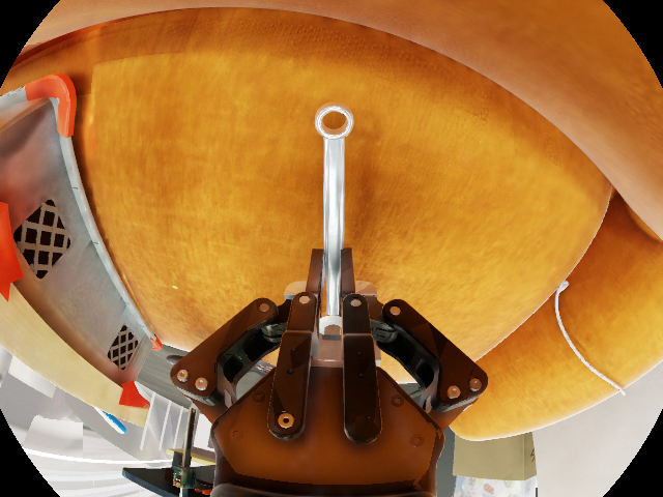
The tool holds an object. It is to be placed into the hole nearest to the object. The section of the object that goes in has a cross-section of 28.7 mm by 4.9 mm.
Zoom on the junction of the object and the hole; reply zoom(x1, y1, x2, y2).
zoom(260, 220, 440, 400)
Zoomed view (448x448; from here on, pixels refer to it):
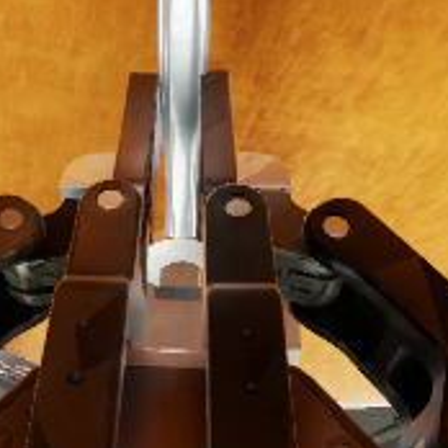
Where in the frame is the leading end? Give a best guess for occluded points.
[181, 283]
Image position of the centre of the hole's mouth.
[192, 293]
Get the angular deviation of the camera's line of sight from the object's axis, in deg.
34.5°
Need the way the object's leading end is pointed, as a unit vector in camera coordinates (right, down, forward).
[0.00, 0.81, 0.59]
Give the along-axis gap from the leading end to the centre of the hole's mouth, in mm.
29.2 mm
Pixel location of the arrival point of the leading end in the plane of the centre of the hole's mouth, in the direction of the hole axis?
[183, 316]
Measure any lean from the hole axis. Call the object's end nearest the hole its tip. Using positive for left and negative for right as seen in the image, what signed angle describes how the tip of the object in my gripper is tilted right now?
1.6°
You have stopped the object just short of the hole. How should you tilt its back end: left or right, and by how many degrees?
Left, 1.6°
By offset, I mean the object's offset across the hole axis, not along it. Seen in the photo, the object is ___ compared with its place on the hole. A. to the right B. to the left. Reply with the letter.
B
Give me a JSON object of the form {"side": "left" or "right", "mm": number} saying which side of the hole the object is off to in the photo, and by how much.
{"side": "left", "mm": 3.8}
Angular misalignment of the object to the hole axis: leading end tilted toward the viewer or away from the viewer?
toward
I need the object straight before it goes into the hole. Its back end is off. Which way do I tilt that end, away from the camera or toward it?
Toward the camera.
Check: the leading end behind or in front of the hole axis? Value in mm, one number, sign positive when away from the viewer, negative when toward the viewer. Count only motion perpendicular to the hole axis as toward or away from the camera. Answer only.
-9.3
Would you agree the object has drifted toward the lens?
Yes
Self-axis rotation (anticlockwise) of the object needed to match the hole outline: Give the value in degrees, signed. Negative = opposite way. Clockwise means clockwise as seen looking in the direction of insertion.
-3.1
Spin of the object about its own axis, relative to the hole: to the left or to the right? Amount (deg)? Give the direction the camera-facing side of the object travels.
right, 3.1°
